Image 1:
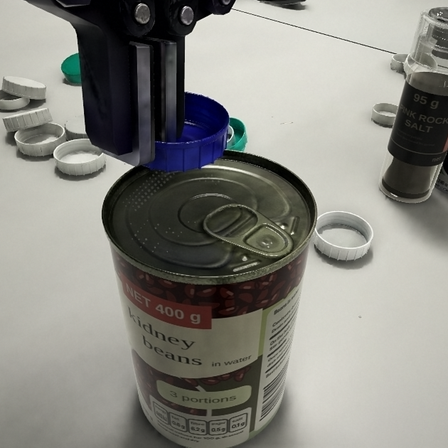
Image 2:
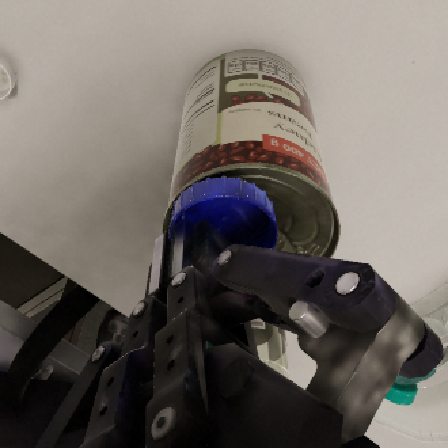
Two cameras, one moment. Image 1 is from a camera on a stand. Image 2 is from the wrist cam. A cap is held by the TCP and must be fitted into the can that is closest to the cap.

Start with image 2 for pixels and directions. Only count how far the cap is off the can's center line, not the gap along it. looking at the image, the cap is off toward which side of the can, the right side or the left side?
the left side
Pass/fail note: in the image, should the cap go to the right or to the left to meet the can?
To the right
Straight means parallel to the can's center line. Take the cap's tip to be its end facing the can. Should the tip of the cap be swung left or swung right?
It should be swung right.
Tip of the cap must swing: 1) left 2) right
2
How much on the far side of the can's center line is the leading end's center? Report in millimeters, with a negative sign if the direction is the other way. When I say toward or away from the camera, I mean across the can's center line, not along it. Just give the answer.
-22.7
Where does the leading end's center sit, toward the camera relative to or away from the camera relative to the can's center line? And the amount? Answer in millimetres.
toward, 22.7 mm
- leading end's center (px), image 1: [174, 143]
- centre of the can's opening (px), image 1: [211, 201]
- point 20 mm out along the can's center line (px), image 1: [211, 152]
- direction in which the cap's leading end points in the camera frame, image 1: [-0.09, 0.76, 0.64]
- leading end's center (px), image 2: [222, 215]
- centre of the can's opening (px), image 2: [250, 237]
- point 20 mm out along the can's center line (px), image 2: [251, 273]
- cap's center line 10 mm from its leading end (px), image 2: [223, 233]
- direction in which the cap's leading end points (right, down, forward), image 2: [0.03, -0.66, 0.75]
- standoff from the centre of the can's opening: 11.1 mm
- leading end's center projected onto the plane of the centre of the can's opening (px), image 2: [223, 196]
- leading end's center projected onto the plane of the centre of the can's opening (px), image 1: [175, 169]
